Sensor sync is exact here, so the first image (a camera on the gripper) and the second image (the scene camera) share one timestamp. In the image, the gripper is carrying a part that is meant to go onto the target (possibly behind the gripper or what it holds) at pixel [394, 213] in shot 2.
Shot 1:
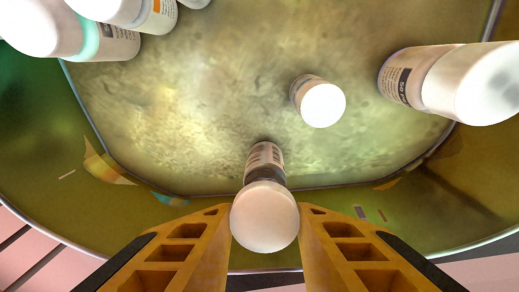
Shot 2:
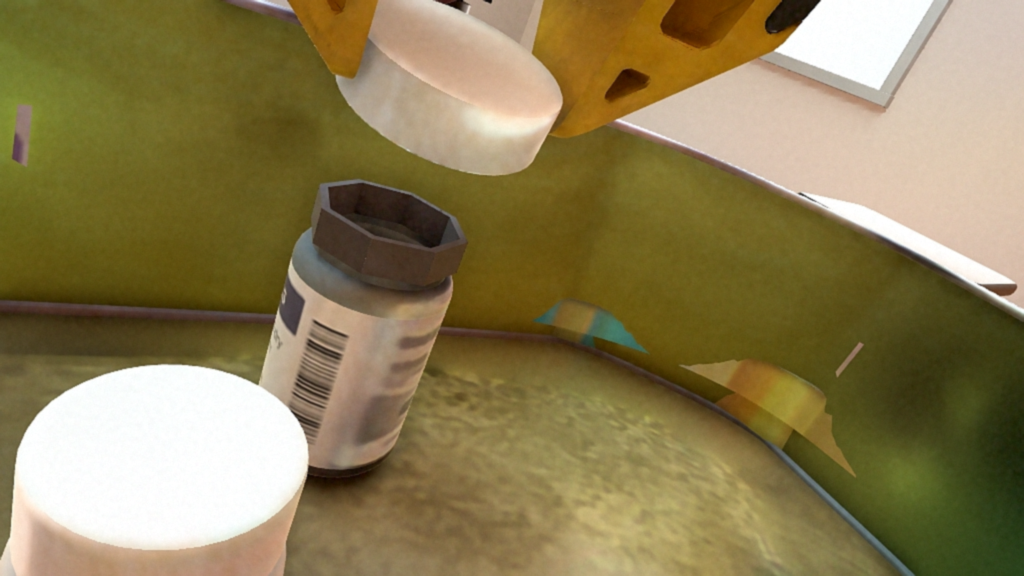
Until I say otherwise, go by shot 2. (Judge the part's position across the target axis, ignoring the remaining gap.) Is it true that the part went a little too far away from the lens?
No
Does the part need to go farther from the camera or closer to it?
Farther from the camera, by 5 mm.
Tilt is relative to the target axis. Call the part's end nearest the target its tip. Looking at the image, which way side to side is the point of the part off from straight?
Left
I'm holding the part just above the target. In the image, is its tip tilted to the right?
No
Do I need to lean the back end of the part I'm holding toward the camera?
No.
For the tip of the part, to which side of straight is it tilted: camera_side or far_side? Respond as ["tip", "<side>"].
["tip", "far_side"]
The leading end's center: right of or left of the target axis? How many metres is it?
right, 0.002 m
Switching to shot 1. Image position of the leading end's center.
(264, 210)
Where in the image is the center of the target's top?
(264, 193)
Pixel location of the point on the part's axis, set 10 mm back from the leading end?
(264, 222)
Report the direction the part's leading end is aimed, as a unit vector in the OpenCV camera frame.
[0.02, -0.19, 0.98]
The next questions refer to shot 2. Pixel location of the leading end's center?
(439, 111)
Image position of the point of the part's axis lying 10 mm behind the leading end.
(464, 53)
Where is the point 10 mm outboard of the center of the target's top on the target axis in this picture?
(411, 161)
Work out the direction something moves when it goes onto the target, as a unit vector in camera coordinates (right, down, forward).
[-0.36, 0.84, 0.40]
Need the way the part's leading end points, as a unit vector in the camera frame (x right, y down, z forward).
[-0.43, 0.69, 0.58]
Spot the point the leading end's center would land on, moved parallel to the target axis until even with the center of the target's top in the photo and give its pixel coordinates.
(401, 227)
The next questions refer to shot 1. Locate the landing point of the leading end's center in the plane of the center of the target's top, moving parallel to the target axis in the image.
(264, 185)
